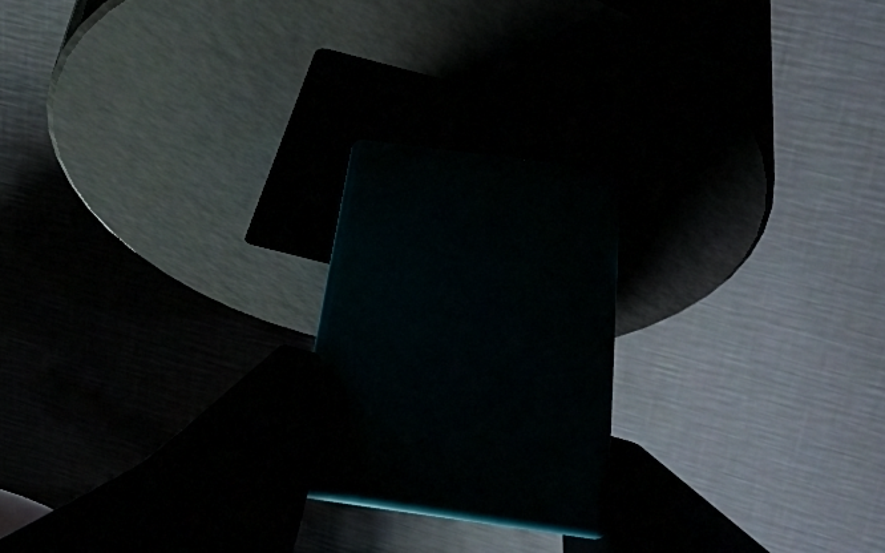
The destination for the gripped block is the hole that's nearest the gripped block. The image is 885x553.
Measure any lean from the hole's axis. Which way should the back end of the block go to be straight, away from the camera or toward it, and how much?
Away from the camera, 3 degrees.
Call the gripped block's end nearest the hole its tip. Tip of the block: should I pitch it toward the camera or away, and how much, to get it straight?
Toward, 3°
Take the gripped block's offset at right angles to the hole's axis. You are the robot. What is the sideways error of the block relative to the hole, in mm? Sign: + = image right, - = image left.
+9.3 mm
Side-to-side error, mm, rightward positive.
9.3 mm
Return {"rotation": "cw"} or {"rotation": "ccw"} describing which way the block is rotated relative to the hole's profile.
{"rotation": "ccw"}
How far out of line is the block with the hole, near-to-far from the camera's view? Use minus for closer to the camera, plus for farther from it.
+6.8 mm
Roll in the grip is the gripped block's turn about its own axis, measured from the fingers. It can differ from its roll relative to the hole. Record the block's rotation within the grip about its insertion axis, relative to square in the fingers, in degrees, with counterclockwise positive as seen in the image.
+14°
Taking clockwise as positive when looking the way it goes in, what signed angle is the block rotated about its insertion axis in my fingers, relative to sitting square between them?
-14°
